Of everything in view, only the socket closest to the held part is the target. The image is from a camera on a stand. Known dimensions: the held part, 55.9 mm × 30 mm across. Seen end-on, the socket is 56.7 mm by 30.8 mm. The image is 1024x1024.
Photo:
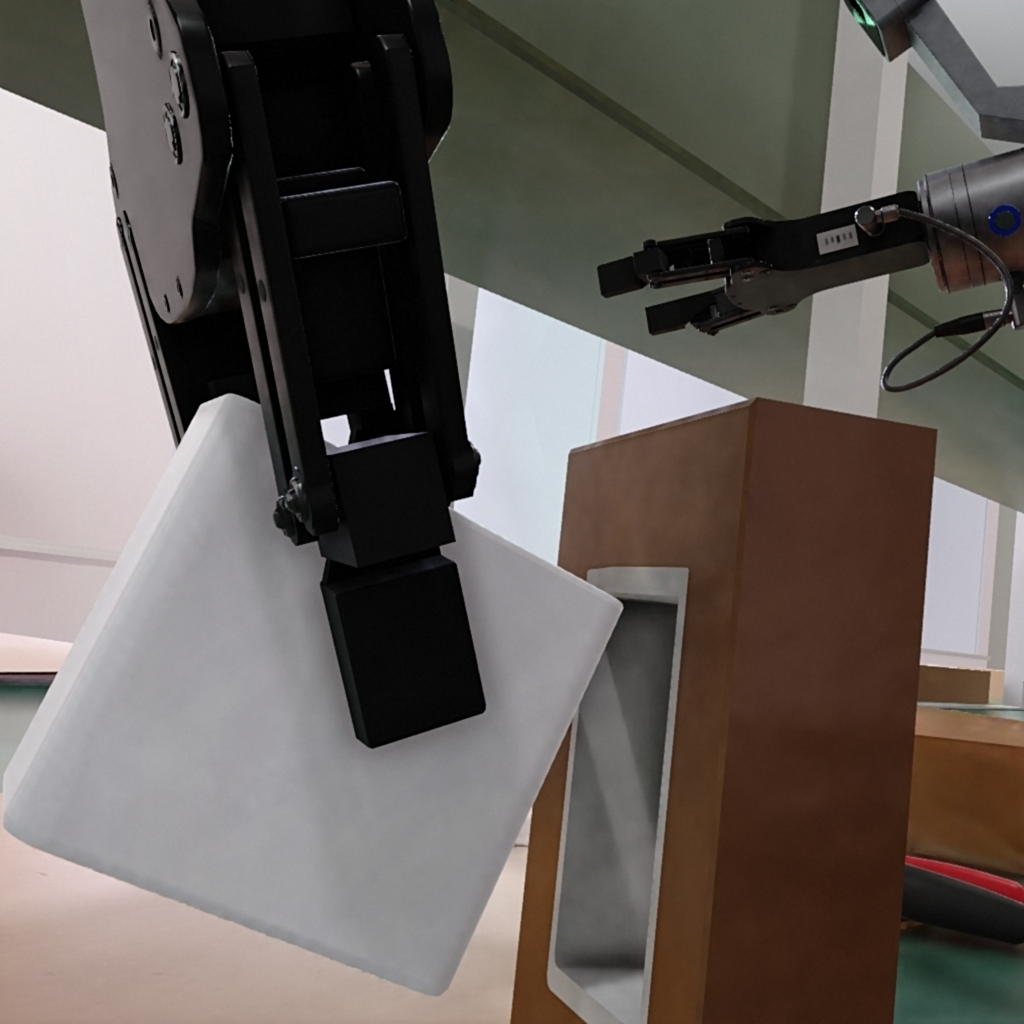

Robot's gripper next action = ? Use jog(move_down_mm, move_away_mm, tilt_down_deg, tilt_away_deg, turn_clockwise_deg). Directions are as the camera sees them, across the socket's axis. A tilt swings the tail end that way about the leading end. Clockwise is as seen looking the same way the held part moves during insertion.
jog(1.0, -2.5, 18, 8, -3)

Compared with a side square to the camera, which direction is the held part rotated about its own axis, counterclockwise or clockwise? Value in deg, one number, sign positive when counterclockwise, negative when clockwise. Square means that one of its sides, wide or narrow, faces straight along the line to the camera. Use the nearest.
-3
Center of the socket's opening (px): (611, 791)
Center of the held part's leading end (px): (504, 777)
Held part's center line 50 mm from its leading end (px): (177, 627)
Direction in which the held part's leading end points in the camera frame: [0.82, 0.45, 0.35]
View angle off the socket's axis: 66°
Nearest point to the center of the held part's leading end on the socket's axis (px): (510, 785)
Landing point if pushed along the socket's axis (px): (605, 784)
